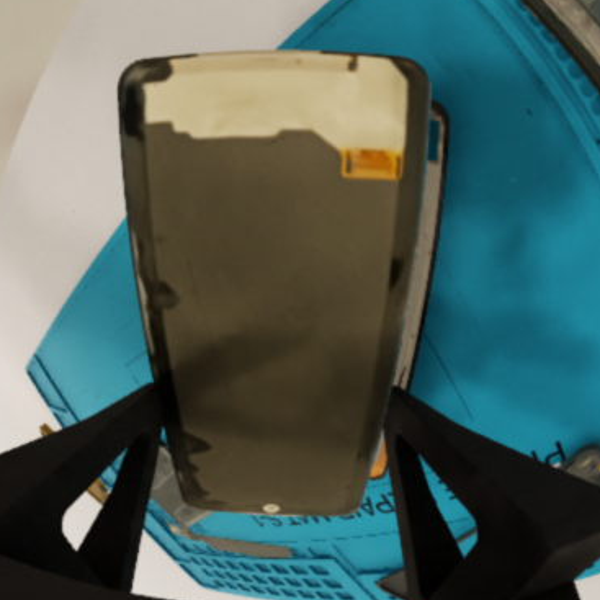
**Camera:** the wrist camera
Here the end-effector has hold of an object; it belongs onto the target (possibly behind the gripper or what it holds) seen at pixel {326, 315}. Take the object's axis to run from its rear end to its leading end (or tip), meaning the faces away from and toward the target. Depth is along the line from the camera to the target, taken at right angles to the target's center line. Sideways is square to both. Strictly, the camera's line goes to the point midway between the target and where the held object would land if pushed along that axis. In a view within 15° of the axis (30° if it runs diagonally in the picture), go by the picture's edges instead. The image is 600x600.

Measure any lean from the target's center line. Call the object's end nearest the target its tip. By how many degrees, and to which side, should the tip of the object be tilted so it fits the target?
22° to the right
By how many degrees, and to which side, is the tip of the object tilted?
22° to the left
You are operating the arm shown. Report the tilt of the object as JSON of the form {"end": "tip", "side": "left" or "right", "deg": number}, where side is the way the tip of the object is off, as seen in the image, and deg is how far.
{"end": "tip", "side": "left", "deg": 22}
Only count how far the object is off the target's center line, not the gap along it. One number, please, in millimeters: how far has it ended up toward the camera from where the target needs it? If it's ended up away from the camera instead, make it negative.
+4.1 mm
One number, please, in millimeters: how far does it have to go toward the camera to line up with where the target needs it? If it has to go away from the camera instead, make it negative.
-4.1 mm
